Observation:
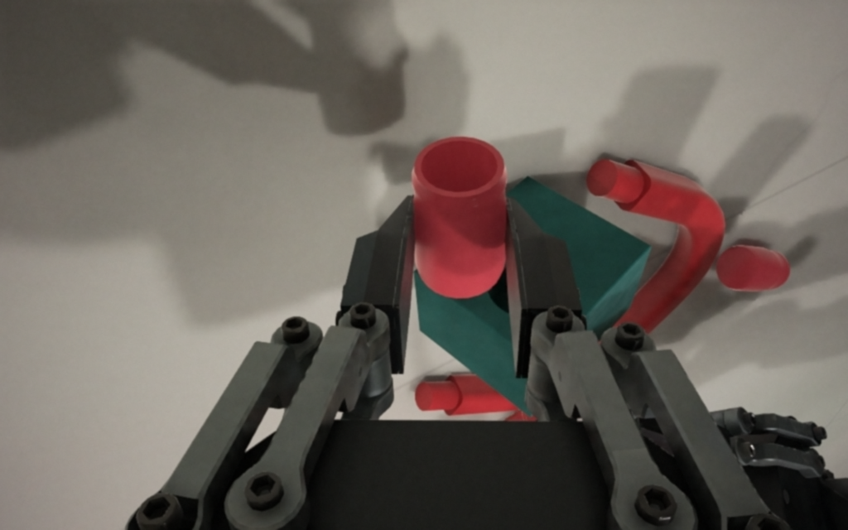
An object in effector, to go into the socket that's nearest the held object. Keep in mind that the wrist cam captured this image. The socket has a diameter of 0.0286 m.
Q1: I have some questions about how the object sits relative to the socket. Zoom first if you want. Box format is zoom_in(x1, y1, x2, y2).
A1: zoom_in(330, 140, 680, 490)
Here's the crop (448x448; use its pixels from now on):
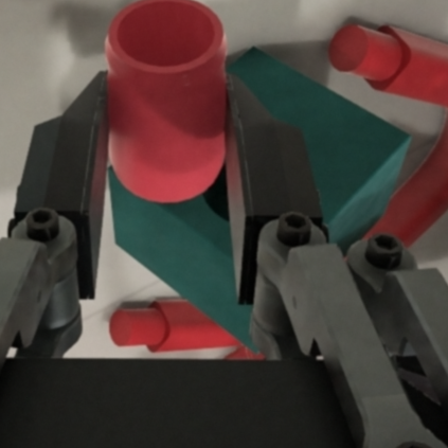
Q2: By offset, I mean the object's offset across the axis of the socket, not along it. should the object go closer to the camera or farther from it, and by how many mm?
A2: farther from the camera, 16.5 mm
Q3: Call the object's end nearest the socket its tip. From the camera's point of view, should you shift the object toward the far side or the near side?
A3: The far side
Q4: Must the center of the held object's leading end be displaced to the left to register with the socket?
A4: No
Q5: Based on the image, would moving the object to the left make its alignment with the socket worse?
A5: Yes
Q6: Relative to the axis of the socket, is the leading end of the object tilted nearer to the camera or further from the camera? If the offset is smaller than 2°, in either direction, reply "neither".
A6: neither
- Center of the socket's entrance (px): (252, 185)
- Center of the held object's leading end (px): (167, 163)
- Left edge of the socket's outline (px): (200, 181)
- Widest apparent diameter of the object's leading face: 107 px
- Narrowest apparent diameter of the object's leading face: 82 px
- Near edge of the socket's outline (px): (251, 227)
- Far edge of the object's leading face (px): (171, 123)
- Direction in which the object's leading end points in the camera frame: [0.05, 0.64, 0.77]
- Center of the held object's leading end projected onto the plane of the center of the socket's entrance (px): (167, 228)
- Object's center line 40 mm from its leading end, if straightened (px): (165, 41)
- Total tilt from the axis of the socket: 0.7°
